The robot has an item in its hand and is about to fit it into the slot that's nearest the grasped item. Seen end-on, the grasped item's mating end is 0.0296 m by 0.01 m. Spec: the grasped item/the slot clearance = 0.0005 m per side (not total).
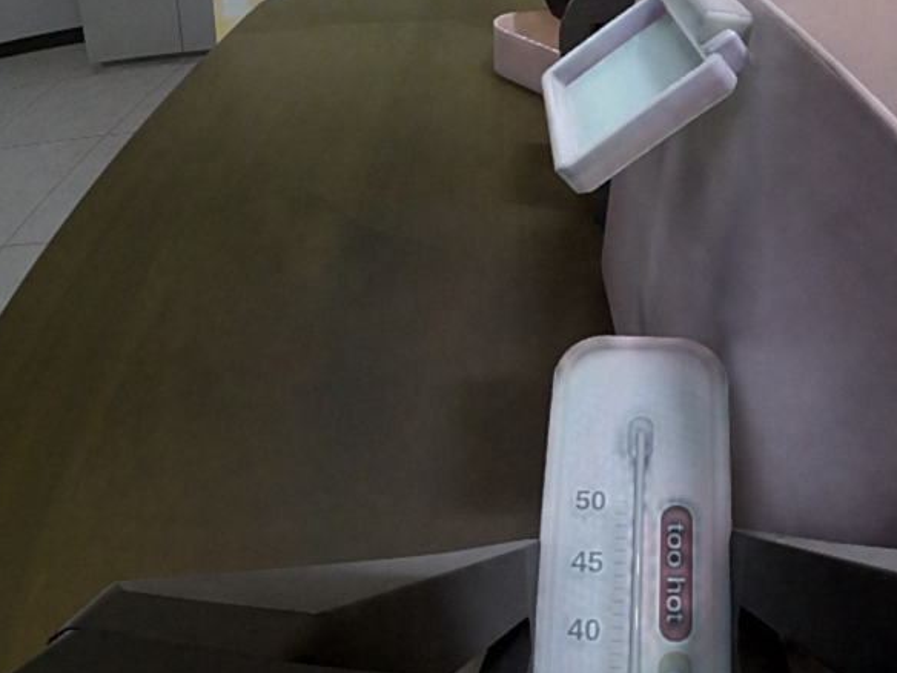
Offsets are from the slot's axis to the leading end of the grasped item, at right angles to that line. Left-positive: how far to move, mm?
6.1 mm
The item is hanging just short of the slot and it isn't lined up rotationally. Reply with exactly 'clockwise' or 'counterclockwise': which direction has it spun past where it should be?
counterclockwise
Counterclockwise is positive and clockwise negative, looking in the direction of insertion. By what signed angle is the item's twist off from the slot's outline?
+6.7°
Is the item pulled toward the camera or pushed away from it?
pushed
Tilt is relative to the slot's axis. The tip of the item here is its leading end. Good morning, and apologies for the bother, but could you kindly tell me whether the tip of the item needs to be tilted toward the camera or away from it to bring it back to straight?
Away
